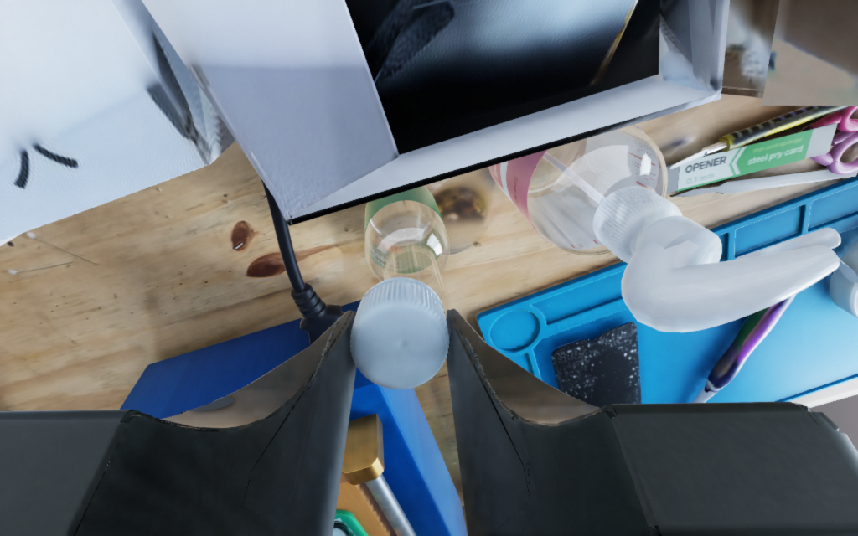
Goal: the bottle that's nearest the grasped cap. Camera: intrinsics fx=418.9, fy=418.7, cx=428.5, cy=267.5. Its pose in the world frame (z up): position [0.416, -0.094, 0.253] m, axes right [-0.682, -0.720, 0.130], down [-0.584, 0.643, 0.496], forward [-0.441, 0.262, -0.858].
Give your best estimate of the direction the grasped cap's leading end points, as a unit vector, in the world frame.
[-0.24, 0.11, -0.96]

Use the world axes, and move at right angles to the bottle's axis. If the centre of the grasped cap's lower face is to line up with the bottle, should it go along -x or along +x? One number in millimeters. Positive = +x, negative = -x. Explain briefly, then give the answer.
Move right ≈ 7.1 mm, along [-0.61, -0.79, 0.00]
Move farther from the camera ≈ 10.0 mm, along [-0.79, 0.61, 0.00]
x: 7.1 × -0.61 + 10.0 × -0.79 = -12.2 mm
Answer: -12.2

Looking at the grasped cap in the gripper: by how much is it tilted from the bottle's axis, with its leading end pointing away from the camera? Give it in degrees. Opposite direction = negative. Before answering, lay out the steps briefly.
Leading end at [401, 318]
20 mm back along its center line: [399, 342]
If it were straight, that would be at [405, 355]
The difference has a component of 12.3 px closer to the camera
At about 2.4 px/mm, that's 12.3 / 2.4 = 5.1 mm
Its back end leans asin(5.1 / 20) = 15° that way, so its leading end points farther from the camera
Answer: 15

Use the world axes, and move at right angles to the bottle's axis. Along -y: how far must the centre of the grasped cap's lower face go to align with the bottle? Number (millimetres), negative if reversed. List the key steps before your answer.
Move right ≈ 7.1 mm, along [-0.61, -0.79, 0.00]
Move farther from the camera ≈ 10.0 mm, along [-0.79, 0.61, 0.00]
y: 7.1 × -0.79 + 10.0 × 0.61 = 0.5 mm
Answer: -0.5

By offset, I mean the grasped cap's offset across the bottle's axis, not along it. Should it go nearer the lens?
No

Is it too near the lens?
Yes

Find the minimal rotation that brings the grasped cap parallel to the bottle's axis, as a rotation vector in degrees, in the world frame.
[-7, -14, 0]

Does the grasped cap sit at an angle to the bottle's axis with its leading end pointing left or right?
Right

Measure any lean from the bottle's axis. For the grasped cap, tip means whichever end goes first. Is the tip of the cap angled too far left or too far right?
Too far right

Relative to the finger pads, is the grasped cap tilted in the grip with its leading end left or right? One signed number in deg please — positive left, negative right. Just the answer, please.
1
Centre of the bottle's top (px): [415, 292]
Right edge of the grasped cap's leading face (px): [444, 312]
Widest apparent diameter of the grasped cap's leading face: 88 px
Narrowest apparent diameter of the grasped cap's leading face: 81 px
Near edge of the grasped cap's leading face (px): [395, 277]
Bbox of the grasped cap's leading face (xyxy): [357, 276, 444, 358]
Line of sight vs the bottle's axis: 34°
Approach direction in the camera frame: [-0.13, -0.50, 0.86]
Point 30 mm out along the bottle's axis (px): [423, 336]
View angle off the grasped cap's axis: 22°
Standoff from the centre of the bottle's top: 30.3 mm
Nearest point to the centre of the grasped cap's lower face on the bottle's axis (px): [423, 336]
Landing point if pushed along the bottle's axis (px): [395, 275]
